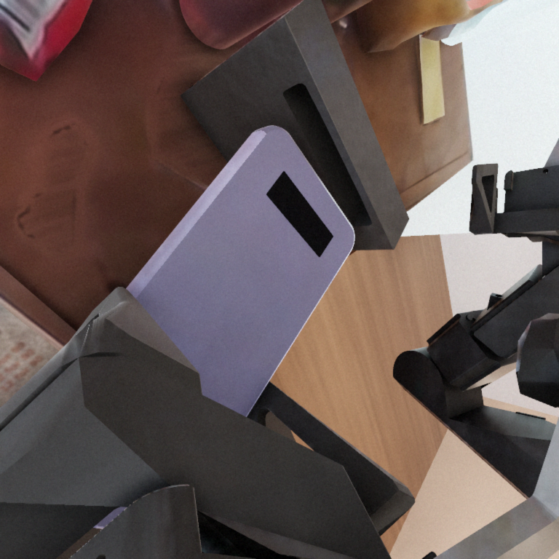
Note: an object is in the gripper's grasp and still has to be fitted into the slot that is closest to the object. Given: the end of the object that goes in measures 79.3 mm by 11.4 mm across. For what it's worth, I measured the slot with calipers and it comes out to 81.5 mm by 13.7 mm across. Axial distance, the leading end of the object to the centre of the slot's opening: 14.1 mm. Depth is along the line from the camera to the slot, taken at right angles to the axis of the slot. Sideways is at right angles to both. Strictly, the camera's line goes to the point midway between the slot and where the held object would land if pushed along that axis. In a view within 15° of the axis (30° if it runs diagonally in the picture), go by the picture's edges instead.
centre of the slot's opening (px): (332,165)
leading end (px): (317,184)
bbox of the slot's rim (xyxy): [281, 80, 374, 226]
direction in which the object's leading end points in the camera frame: [0.55, -0.80, 0.23]
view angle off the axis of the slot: 44°
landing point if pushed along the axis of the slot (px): (330,167)
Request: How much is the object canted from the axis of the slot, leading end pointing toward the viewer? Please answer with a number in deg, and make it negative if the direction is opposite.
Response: 12
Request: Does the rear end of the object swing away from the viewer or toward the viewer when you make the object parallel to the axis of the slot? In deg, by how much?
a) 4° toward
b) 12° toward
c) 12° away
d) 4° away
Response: b
